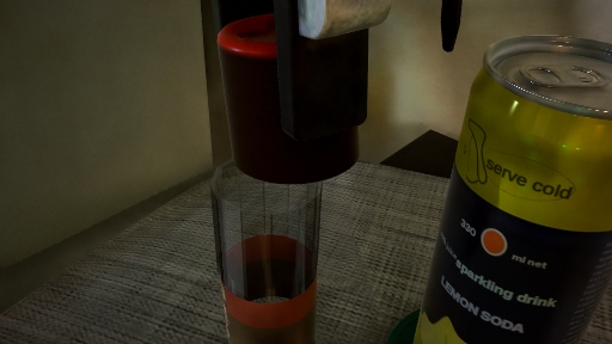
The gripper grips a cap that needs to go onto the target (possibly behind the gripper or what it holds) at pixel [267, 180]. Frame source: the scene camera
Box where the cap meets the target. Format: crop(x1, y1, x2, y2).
crop(190, 104, 430, 344)
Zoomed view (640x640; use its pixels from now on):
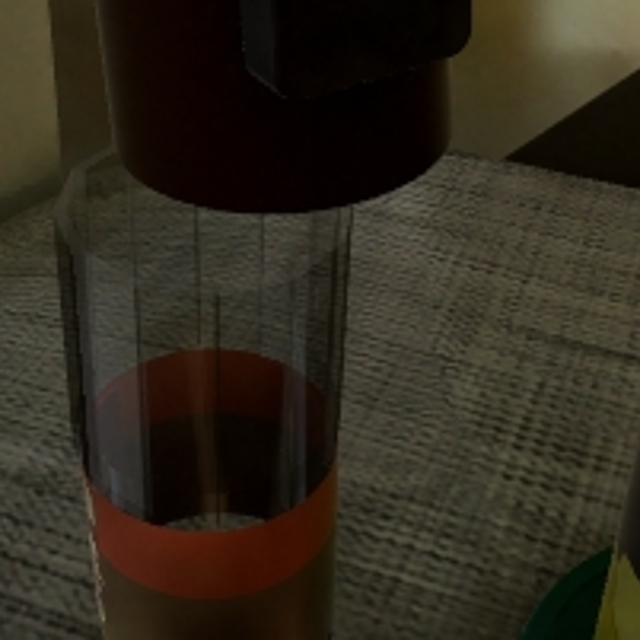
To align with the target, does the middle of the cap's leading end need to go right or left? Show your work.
Lower end at (283, 128), target at (206, 202)
Gap along the axis ≈ 4.0 mm
Pushed straight on, it lands at (282, 157)
Its miss has a component of 76.4 px right
Scale that way ≈ 8.83 px/mm
Offset = 76.4 / 8.83 = 8.7 mm
=> Left
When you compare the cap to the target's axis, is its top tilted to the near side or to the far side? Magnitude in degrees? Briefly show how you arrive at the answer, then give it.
If it were straight, the cap would be seen about 58° from end-on
It's seen about 62° from end-on
Its top leans 62 - 58 = 4° to the far side, so its lower end points to the near side
=> 4 deg to the far side
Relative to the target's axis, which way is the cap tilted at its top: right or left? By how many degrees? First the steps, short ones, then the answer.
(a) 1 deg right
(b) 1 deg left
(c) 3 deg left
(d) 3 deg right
Lower end at (283, 128)
10 mm back along its center line: (280, 49)
If it were straight, that would be at (285, 51)
The difference has a component of 5.4 px left
At about 9.02 px/mm, that's 5.4 / 9.02 = 0.6 mm
Its top leans asin(0.6 / 10) = 3° that way, so its lower end points right
=> c
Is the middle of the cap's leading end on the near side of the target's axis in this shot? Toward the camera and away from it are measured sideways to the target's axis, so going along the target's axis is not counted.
No
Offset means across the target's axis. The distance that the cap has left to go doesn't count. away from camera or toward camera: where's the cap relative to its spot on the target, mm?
away from camera, 9.2 mm
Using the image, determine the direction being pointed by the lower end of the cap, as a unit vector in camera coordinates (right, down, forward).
[0.03, 0.86, 0.50]
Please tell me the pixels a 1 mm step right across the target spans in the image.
9.1
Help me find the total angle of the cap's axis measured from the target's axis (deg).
5
